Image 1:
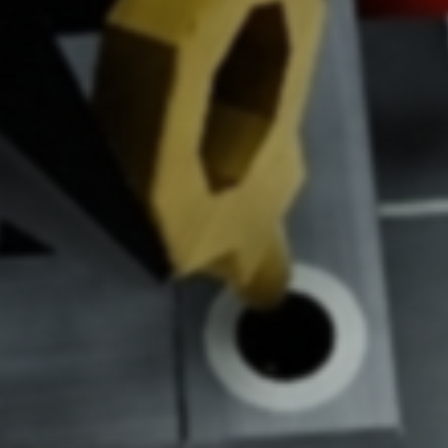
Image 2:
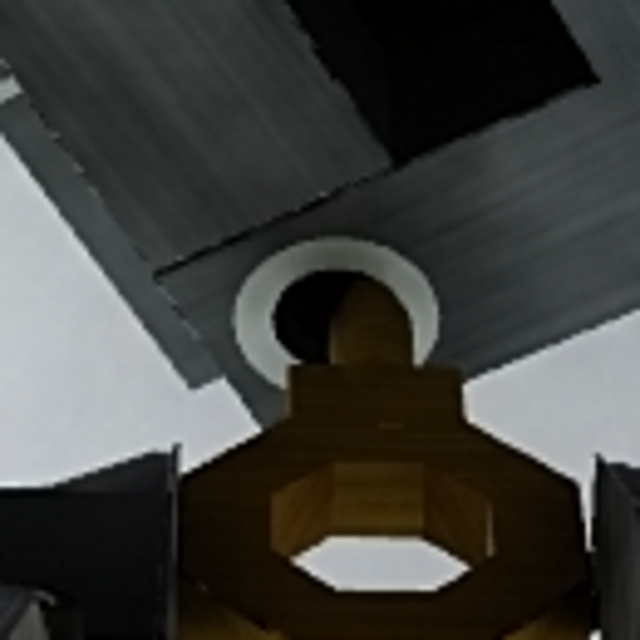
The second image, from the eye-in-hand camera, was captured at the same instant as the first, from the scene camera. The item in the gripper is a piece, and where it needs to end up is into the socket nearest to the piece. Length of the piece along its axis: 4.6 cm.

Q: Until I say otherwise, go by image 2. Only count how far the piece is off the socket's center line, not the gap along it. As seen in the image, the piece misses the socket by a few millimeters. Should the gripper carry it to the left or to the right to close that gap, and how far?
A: To the left, 2.4 mm

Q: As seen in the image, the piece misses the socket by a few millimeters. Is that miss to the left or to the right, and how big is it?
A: To the right, 2.4 mm

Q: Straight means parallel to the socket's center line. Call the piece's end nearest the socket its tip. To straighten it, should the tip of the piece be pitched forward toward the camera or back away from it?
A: The tip should be pitched forward toward the camera.

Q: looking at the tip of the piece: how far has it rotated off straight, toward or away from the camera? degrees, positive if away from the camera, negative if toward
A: +7.4°

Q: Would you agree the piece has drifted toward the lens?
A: Yes

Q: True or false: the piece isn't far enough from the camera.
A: True
